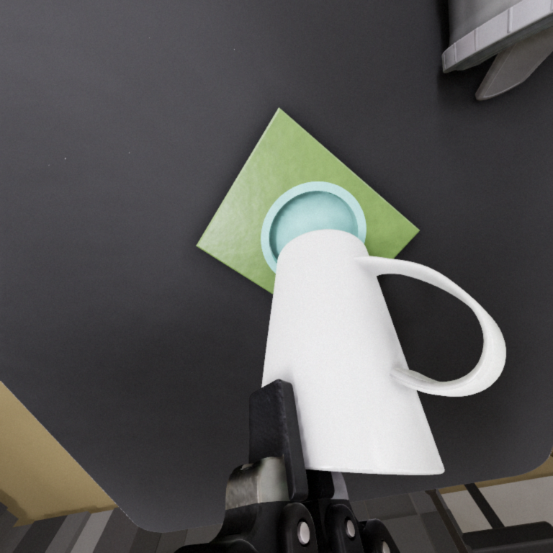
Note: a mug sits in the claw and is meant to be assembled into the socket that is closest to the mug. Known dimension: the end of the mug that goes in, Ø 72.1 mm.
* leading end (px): (320, 260)
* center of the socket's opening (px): (313, 238)
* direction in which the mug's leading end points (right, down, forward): [0.04, -0.80, 0.60]
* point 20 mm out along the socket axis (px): (317, 244)
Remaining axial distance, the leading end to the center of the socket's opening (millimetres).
Can't tell exactly at this size: roughly 0 to 21 mm. A closer look would help.
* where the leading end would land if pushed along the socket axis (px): (316, 254)
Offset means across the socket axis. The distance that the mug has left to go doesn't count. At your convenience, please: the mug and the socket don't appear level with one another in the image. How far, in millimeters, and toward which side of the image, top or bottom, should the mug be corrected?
Toward the top, 14.1 mm
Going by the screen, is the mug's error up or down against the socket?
The error is down on the screen.
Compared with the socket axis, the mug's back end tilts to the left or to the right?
left
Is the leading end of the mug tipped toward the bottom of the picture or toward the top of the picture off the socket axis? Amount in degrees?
31° up
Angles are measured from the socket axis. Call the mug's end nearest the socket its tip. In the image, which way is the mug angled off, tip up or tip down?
Tip up
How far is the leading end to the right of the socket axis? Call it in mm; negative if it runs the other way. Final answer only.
+3.6
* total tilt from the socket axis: 31°
